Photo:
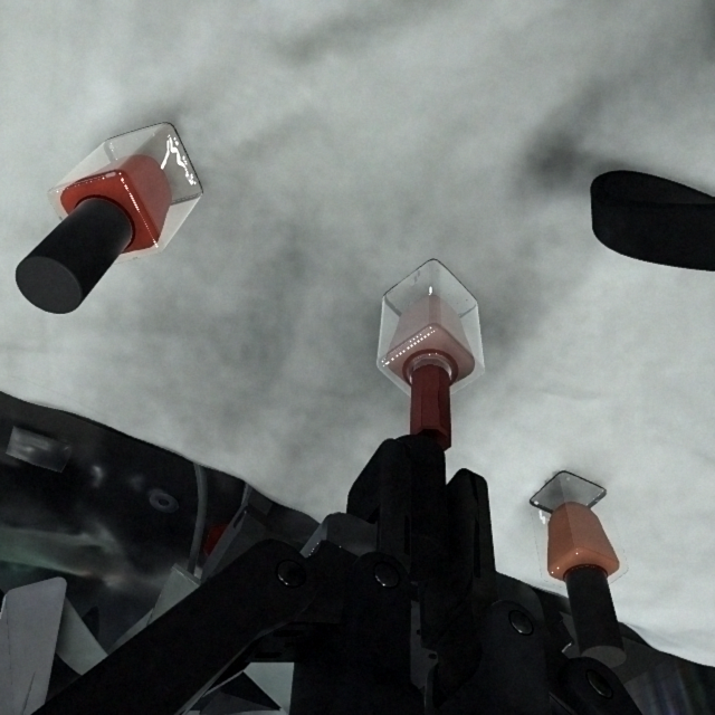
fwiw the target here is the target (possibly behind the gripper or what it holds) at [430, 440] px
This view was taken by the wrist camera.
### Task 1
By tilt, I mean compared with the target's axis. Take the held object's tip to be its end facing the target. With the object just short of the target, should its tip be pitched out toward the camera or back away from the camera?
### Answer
Out toward the camera

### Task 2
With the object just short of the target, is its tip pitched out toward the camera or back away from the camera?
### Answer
Back away from the camera

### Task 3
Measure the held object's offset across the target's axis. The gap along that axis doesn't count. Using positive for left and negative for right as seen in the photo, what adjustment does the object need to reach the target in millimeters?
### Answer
-4.5 mm

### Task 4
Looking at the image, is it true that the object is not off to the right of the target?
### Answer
Yes

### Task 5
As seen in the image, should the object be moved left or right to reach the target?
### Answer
Right

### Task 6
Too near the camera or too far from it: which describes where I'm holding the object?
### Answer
Too near the camera.

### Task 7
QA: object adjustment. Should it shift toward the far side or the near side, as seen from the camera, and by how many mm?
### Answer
Far side, 3.2 mm
